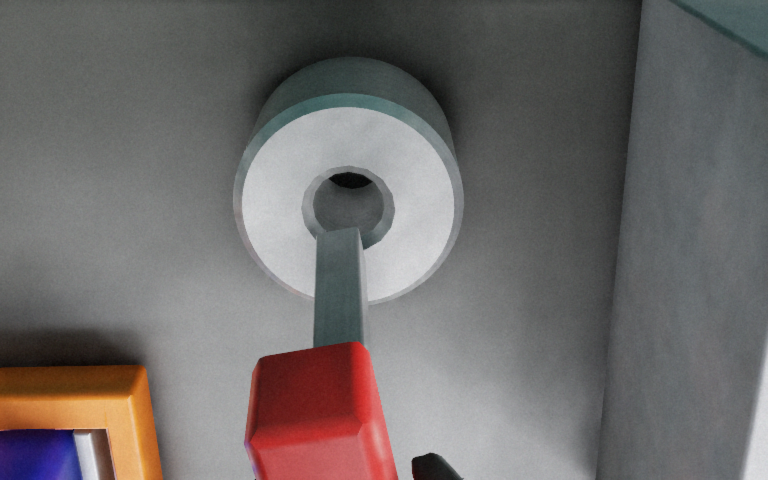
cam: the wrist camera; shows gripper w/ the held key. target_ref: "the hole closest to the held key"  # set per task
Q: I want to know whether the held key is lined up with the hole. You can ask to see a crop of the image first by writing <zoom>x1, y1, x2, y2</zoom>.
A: <zoom>200, 100, 460, 360</zoom>
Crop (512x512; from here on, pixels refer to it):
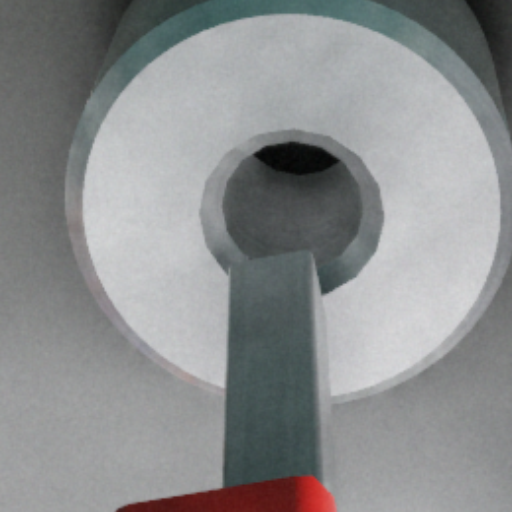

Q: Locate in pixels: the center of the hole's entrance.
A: (291, 216)

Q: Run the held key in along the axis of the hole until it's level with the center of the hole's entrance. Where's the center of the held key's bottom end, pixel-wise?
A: (279, 265)

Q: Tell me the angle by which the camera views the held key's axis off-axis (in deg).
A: 31

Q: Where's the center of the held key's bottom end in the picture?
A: (277, 289)

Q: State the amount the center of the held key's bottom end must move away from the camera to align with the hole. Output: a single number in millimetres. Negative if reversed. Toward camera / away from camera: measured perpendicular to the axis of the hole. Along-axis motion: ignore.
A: -5.3

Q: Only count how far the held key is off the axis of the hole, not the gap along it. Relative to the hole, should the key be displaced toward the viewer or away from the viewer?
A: Toward the viewer

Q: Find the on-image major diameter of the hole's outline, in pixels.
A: 171

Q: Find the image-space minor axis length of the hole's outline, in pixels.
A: 156

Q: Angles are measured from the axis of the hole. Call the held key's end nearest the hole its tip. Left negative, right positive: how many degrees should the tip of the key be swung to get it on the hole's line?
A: 3°

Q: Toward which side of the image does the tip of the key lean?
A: Left

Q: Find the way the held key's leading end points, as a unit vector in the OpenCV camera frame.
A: [-0.05, -0.51, 0.86]

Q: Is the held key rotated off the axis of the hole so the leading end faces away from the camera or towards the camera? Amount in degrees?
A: 6° towards

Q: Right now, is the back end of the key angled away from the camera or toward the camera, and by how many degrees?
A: Away from the camera, 6 degrees
